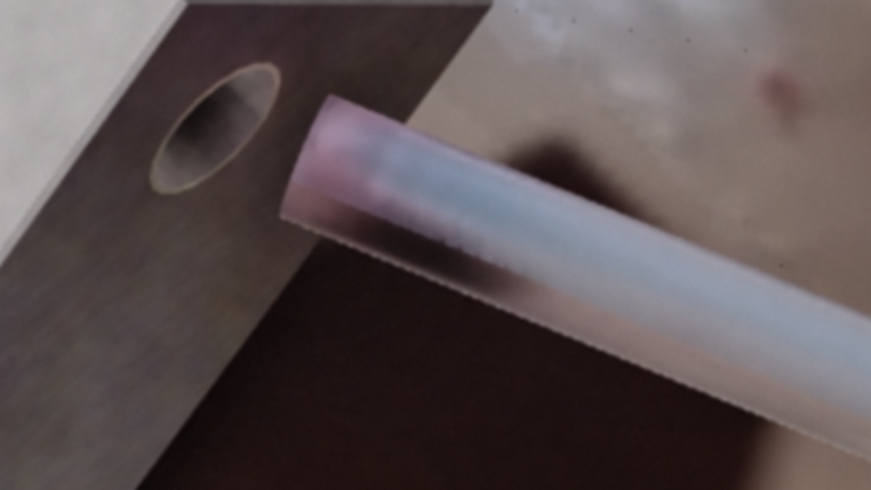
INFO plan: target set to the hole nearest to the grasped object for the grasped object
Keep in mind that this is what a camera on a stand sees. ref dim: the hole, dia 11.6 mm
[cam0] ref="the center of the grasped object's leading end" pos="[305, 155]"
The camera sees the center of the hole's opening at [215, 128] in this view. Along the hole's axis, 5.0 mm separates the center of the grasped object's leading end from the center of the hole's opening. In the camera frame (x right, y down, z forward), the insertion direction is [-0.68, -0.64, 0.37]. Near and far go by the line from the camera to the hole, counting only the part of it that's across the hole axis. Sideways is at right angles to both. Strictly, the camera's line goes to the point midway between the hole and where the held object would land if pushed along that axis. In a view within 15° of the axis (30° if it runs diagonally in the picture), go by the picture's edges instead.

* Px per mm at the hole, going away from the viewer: 5.1
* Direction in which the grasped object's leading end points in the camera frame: [-0.92, -0.38, 0.07]
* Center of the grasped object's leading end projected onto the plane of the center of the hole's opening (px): [260, 112]
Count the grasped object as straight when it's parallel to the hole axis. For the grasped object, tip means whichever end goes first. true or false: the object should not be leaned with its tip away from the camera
false
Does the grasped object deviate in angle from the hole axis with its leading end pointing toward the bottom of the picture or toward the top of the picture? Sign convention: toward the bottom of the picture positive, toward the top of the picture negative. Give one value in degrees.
22
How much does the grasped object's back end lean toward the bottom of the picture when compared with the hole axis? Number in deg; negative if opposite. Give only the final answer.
-22
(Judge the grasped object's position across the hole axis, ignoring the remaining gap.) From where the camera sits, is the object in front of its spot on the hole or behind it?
behind
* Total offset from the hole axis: 5 mm
